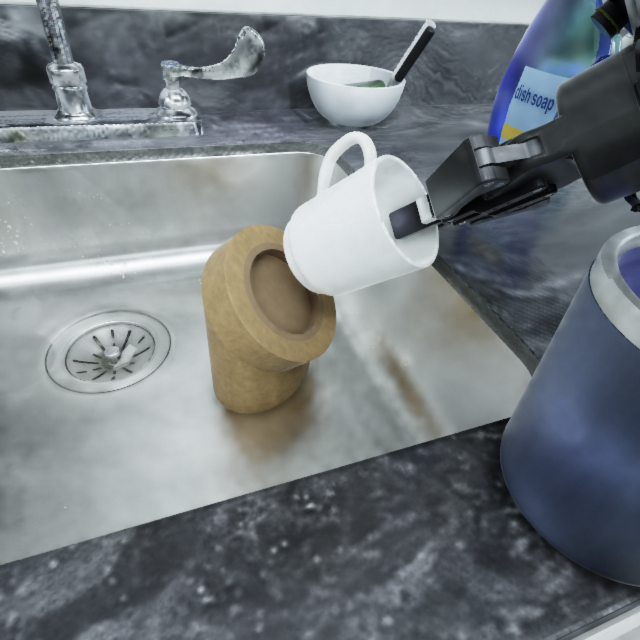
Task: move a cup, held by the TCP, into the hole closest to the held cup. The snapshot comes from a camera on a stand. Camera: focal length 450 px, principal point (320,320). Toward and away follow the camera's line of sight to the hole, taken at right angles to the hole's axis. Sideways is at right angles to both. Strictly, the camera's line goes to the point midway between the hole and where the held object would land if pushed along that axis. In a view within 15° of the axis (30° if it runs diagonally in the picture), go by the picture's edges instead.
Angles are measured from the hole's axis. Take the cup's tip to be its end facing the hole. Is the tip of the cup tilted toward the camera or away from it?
away
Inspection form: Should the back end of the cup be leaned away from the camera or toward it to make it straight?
The back end should be leaned 4° away from the camera.
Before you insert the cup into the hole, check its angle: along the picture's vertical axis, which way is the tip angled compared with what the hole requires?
Up
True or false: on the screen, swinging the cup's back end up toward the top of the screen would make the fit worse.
False
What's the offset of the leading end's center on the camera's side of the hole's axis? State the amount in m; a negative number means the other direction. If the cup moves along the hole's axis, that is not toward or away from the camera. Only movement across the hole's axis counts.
-0.0118
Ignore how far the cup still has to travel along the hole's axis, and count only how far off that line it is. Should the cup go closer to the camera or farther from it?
Closer
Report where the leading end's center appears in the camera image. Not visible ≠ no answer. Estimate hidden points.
(312,255)
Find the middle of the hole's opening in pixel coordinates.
(286,290)
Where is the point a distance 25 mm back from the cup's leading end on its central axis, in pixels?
(336,244)
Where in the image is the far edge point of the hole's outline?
(309,276)
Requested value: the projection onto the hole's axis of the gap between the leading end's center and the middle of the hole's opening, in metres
0.0326
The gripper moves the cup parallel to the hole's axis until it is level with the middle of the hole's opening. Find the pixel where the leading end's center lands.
(285,271)
